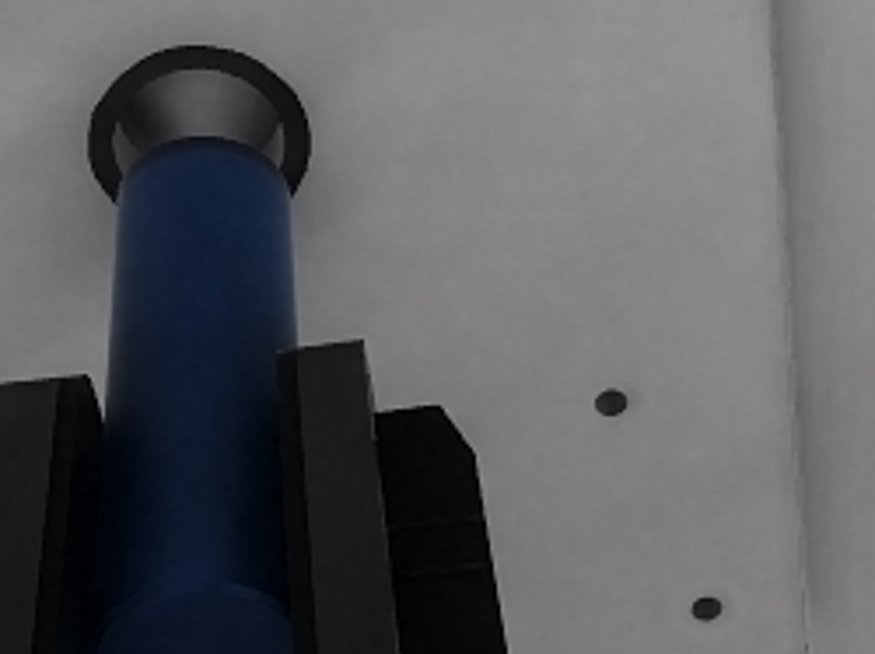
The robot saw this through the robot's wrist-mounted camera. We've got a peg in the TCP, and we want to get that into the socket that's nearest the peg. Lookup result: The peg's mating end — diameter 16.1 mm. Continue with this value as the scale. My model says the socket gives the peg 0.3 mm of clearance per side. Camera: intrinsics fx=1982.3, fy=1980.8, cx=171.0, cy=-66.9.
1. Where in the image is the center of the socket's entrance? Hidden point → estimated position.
(198, 144)

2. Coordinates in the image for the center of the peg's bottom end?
(203, 200)

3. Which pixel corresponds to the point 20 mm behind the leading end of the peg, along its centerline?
(202, 355)

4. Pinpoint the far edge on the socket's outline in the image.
(198, 218)

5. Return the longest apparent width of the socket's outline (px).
172 px

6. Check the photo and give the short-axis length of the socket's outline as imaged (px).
149 px

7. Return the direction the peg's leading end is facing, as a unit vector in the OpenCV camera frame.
[0.02, -0.54, 0.84]

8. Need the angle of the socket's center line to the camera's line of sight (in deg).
30°

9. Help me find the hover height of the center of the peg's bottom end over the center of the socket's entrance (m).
0.0109 m

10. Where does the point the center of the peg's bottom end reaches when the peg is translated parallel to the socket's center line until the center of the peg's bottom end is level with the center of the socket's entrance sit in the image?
(204, 140)

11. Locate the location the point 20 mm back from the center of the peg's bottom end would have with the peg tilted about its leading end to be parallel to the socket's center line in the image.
(203, 328)

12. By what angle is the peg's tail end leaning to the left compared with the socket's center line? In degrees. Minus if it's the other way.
0

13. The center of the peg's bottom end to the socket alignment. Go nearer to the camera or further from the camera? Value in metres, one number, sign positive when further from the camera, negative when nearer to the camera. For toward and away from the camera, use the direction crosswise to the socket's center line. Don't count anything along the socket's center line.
0.0005

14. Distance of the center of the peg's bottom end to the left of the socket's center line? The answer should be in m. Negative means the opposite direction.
-0.0005

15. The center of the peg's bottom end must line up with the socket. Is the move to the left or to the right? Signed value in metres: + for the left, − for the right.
0.0005

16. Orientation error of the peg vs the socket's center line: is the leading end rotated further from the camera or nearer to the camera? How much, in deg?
Nearer, 9°
